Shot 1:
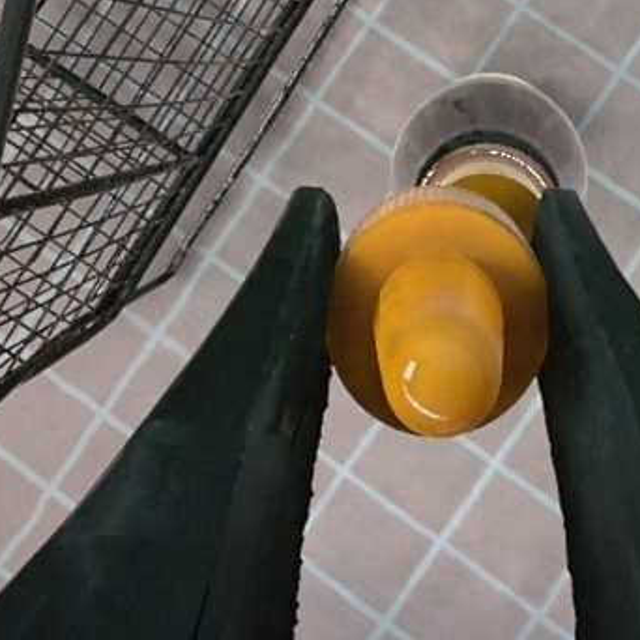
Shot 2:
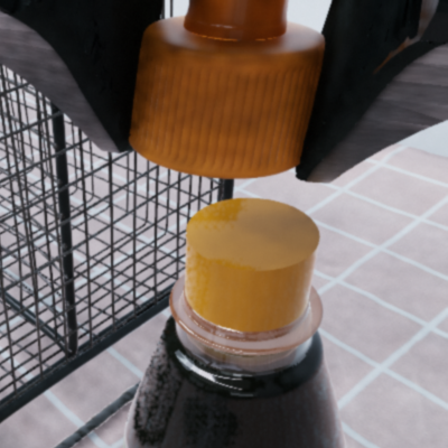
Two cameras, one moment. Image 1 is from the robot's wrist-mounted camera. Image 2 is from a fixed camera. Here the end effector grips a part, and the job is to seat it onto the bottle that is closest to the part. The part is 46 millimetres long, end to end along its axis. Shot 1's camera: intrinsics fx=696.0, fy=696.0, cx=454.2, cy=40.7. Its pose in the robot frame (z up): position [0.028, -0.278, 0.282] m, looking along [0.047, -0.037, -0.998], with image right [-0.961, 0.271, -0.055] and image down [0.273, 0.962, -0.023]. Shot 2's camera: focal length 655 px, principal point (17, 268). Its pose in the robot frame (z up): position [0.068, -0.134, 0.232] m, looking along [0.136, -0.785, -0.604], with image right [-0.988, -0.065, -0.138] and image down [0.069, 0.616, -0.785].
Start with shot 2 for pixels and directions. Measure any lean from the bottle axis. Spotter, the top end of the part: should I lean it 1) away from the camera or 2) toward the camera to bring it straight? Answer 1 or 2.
2
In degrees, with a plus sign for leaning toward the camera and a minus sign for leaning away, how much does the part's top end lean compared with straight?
-7°
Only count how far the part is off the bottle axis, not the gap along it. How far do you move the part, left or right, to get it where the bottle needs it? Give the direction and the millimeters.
7.8 mm right
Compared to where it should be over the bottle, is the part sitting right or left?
left
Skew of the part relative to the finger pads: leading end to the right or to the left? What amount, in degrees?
right, 1 degree
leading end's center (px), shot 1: (435, 287)
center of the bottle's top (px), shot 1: (486, 241)
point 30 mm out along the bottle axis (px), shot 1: (483, 297)
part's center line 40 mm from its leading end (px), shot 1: (440, 370)
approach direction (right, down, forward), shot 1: [0.06, 0.02, 1.00]
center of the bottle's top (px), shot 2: (250, 231)
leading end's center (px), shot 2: (214, 143)
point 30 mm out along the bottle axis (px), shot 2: (264, 89)
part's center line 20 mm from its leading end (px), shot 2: (232, 30)
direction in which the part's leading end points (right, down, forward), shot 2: [0.01, 0.84, 0.54]
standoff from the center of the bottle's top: 20.4 mm
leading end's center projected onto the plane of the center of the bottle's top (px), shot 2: (210, 233)
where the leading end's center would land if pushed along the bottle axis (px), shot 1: (444, 251)
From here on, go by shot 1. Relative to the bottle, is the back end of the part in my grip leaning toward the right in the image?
Yes
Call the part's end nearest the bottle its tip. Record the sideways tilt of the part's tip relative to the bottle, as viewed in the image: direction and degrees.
Left, 4°
